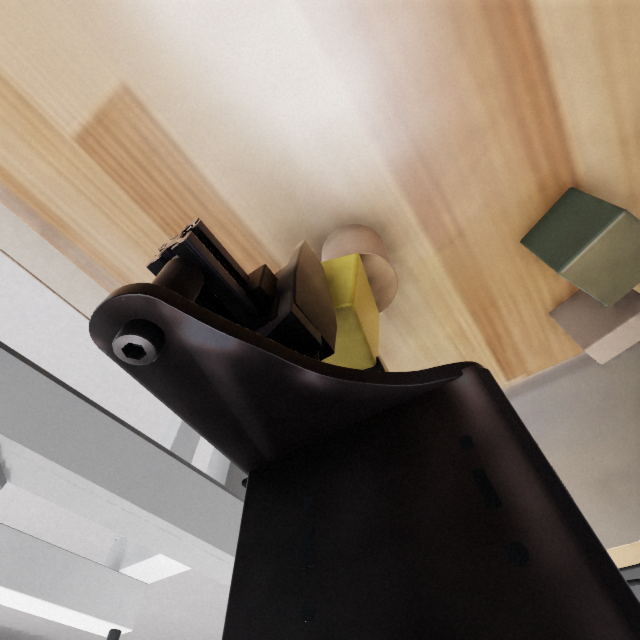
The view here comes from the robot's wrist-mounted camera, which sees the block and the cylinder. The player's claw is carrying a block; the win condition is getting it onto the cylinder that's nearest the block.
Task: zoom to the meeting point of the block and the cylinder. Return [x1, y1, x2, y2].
[210, 160, 420, 370]
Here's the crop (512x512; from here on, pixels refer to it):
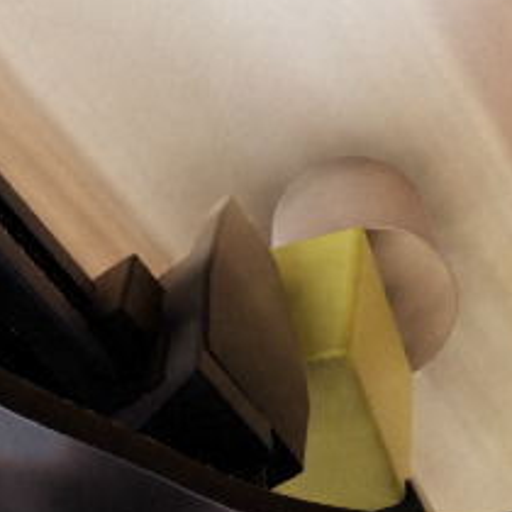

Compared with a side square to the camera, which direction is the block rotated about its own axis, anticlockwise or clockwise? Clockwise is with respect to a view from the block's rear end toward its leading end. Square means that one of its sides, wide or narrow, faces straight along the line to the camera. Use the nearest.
anticlockwise

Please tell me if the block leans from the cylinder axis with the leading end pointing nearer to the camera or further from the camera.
nearer

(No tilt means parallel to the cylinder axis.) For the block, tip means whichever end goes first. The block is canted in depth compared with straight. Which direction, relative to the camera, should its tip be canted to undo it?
Away from the camera

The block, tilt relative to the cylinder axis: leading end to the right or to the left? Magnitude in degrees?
10 degrees right

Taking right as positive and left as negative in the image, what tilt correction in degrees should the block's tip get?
-10°

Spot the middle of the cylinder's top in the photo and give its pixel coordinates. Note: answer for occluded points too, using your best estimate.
(366, 313)

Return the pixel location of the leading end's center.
(294, 325)

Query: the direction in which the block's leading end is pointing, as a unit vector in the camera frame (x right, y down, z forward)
[0.14, -0.64, 0.75]

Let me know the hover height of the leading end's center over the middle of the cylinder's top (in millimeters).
3.6

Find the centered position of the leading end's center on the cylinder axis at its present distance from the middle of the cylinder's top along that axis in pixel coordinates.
(369, 325)

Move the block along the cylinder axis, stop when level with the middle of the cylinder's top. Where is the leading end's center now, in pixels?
(293, 314)
